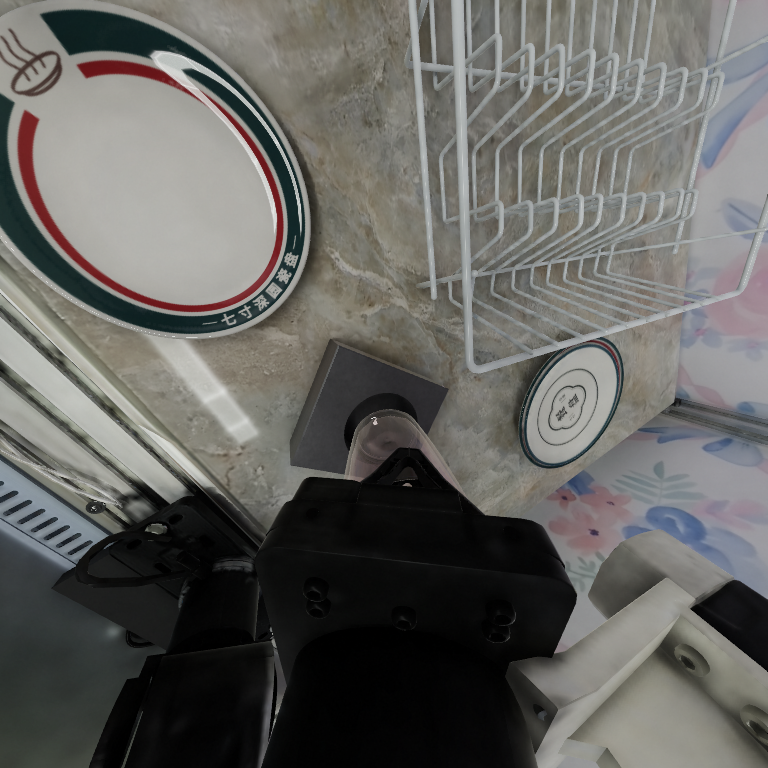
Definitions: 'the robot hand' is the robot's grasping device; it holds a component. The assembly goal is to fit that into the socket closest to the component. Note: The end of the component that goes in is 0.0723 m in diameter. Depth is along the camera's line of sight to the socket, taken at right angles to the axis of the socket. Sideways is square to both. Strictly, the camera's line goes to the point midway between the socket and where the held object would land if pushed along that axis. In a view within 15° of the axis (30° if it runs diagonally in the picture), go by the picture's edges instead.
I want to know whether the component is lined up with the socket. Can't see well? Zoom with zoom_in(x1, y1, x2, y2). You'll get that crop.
zoom_in(300, 360, 440, 500)
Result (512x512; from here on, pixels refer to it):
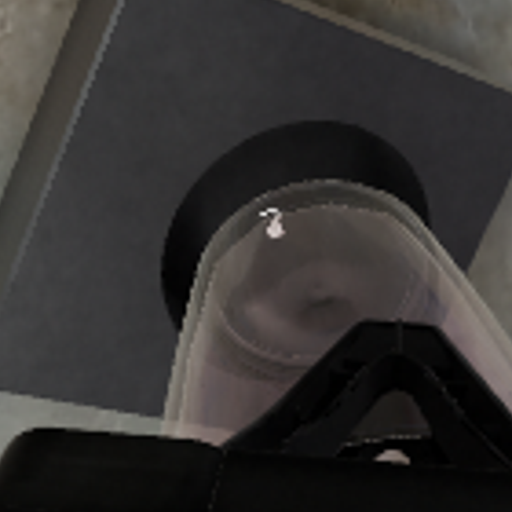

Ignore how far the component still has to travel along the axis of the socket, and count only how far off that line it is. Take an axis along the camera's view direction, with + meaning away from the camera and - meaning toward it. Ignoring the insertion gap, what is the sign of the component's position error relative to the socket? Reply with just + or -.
+

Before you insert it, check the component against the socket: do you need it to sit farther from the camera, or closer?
Closer

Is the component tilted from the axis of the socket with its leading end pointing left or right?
Right

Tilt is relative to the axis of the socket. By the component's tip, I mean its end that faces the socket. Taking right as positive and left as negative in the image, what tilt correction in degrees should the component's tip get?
-15.6°
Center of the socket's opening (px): (302, 255)
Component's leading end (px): (317, 280)
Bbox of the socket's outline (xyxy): [162, 120, 429, 381]
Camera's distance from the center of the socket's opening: 25.0 cm
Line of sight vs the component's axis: 38.3°
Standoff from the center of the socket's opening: 7.6 mm
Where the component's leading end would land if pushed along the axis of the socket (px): (307, 267)
